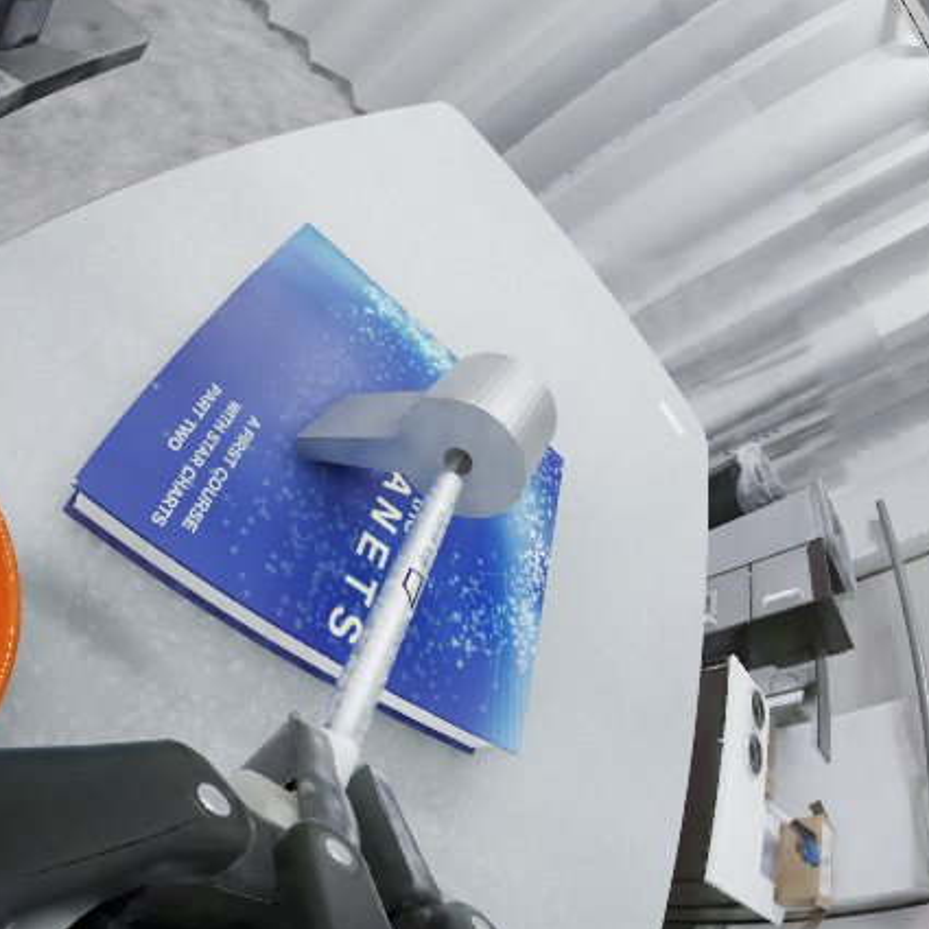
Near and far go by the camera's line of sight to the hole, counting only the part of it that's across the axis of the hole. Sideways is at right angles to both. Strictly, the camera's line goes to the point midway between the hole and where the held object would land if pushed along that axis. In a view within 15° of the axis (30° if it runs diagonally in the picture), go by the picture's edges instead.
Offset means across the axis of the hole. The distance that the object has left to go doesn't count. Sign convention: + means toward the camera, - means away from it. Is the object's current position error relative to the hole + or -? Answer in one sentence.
The error is +.

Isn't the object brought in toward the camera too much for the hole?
Yes

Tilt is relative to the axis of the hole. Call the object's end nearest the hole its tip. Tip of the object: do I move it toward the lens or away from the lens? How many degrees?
Toward the lens, 8°

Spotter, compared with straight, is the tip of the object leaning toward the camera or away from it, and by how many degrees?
Away from the camera, 8°

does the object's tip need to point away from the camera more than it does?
no

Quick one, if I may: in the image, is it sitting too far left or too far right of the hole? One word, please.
right

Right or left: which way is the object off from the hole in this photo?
It's off to the right.

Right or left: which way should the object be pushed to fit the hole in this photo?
It should be pushed to the left.

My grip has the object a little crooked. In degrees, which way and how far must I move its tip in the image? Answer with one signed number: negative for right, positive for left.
-7°
